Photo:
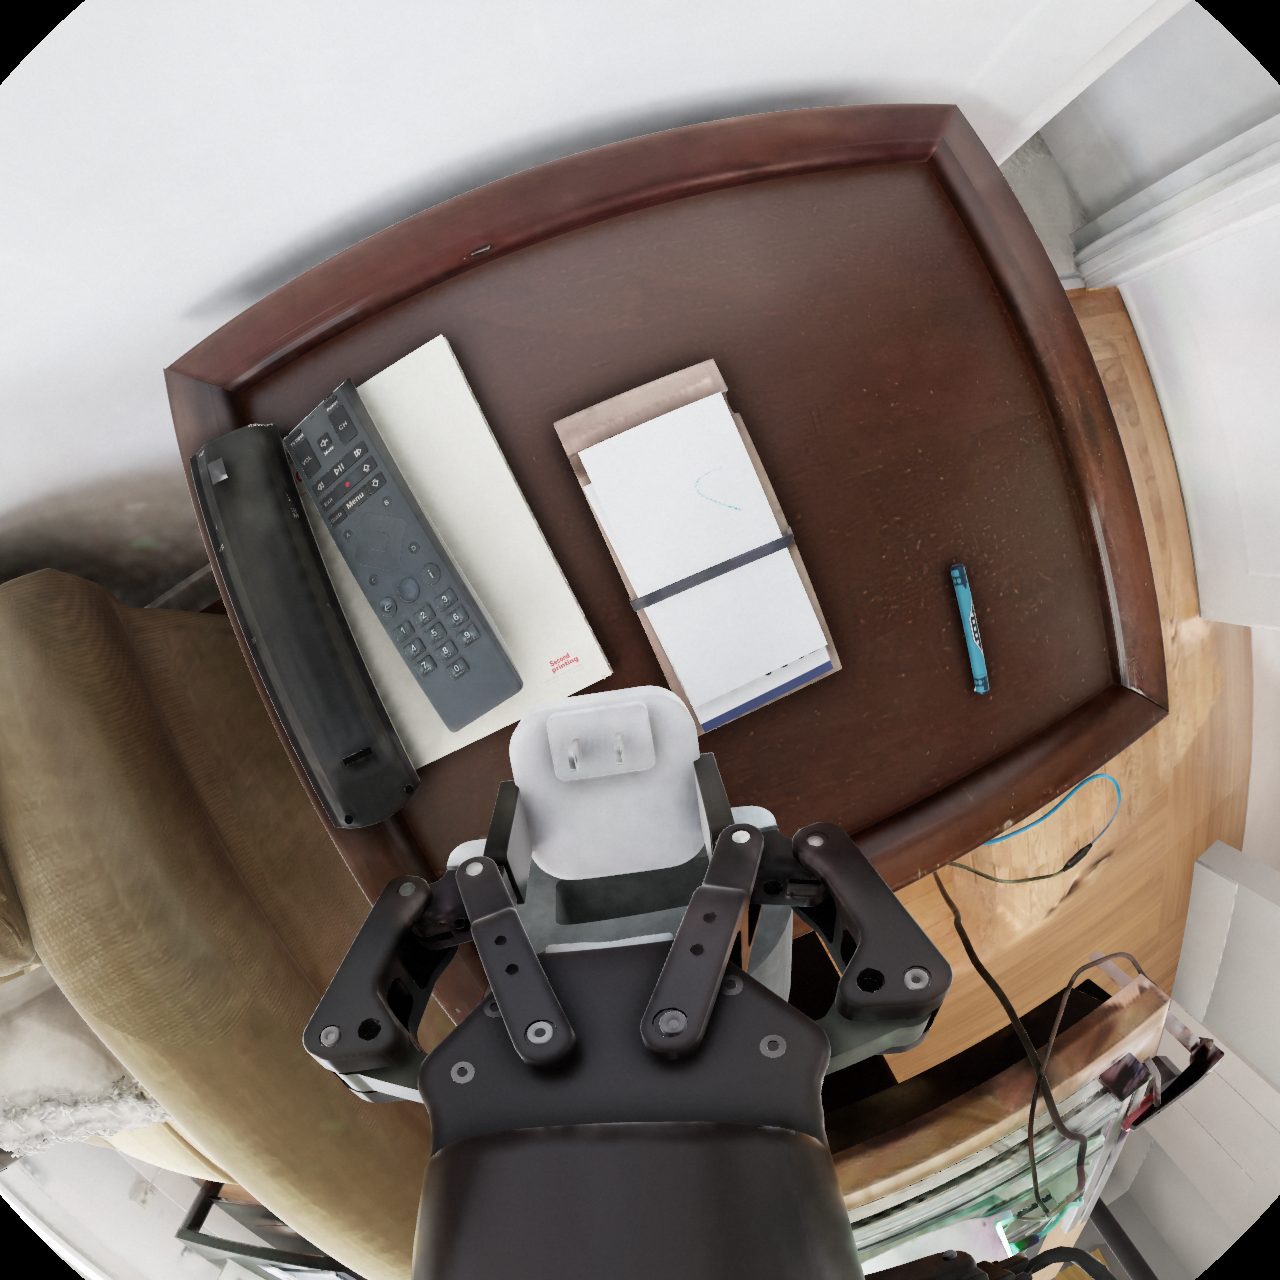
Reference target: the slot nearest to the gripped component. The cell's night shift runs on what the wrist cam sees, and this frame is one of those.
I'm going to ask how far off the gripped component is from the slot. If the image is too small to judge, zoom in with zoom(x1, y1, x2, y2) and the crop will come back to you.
zoom(460, 600, 860, 1000)
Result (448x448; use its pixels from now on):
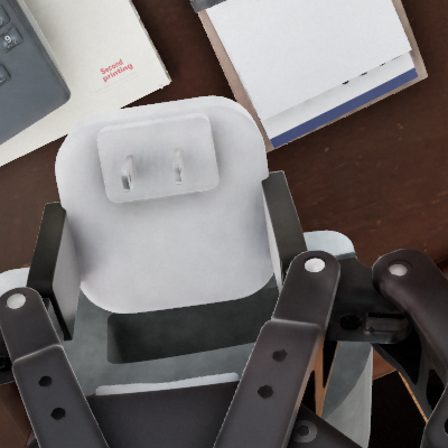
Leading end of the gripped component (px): (182, 293)
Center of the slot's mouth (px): (202, 325)
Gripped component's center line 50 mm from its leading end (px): (156, 141)
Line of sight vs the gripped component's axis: 61°
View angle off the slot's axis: 44°
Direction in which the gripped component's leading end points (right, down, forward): [0.14, 0.98, 0.13]
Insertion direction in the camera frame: [0.15, 0.92, 0.37]
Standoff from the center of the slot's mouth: 13 mm
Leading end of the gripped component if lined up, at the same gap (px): (196, 297)
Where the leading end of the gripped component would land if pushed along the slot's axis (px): (189, 321)
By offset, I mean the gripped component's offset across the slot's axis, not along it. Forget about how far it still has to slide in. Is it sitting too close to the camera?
No
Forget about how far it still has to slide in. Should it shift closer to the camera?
Yes
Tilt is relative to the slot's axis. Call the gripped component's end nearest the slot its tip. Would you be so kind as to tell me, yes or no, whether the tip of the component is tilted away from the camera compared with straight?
No
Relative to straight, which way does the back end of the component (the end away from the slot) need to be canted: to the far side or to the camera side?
Camera side
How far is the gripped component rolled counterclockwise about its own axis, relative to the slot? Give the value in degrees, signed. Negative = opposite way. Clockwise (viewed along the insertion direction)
-2
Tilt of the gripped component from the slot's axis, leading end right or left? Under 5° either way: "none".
none
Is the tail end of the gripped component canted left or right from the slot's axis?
Right
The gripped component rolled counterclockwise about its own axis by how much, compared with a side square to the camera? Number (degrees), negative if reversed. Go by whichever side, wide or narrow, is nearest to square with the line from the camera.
-5
